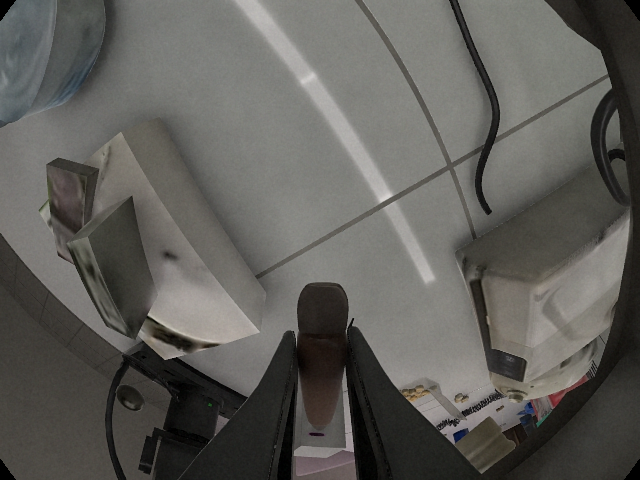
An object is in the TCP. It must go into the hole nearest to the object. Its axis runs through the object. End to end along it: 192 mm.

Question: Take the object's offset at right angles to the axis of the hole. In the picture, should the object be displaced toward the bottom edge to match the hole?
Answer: Yes
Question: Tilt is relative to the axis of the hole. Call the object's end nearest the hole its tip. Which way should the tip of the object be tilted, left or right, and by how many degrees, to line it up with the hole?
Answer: Left, 17 degrees
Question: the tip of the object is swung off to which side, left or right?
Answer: right
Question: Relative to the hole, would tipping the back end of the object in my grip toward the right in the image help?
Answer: Yes
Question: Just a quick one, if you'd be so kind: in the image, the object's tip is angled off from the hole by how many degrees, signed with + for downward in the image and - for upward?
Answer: -5°
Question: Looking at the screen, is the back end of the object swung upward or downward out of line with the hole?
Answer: downward
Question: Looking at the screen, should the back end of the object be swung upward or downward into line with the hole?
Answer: upward
